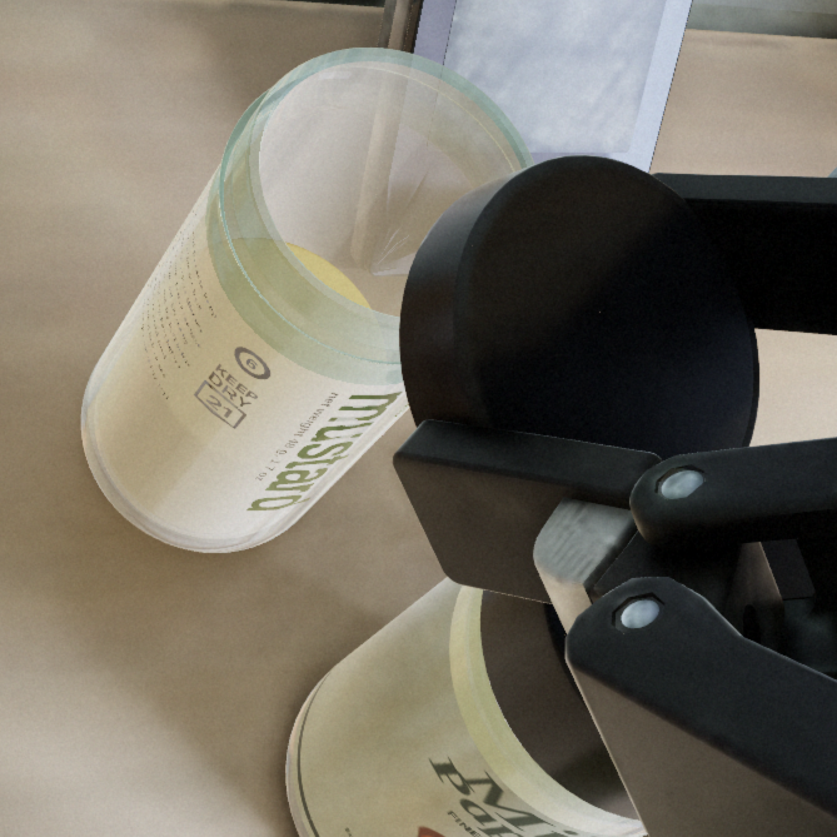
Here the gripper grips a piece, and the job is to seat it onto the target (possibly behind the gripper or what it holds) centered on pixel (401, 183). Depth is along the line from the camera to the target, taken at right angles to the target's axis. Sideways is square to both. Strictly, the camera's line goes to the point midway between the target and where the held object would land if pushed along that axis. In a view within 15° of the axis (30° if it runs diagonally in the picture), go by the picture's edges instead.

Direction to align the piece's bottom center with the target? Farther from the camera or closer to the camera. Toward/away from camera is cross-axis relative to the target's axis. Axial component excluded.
Farther
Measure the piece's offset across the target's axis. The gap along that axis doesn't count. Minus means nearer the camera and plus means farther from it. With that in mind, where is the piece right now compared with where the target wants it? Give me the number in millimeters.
-14 mm
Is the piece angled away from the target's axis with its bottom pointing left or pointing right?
Left
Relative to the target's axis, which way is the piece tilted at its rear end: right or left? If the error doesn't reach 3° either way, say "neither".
Right
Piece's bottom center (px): (558, 361)
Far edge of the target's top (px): (490, 94)
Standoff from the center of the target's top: 14 mm
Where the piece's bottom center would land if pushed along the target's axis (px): (516, 399)
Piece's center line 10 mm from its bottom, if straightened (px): (591, 331)
